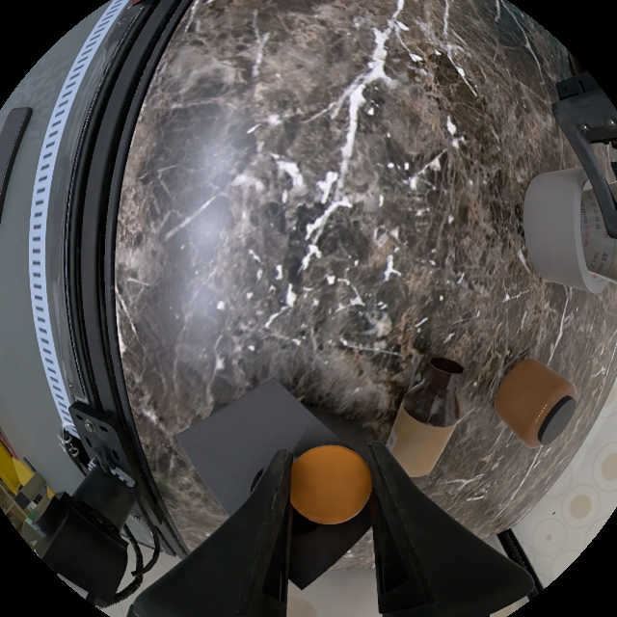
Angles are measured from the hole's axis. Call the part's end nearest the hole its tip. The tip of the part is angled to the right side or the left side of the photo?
It is angled to the right side.

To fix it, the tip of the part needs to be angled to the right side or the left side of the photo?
It needs to be angled to the left side.

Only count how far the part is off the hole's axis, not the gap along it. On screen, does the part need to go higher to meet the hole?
No

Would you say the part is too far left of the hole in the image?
No

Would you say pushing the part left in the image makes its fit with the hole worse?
No

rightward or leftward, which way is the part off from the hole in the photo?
rightward
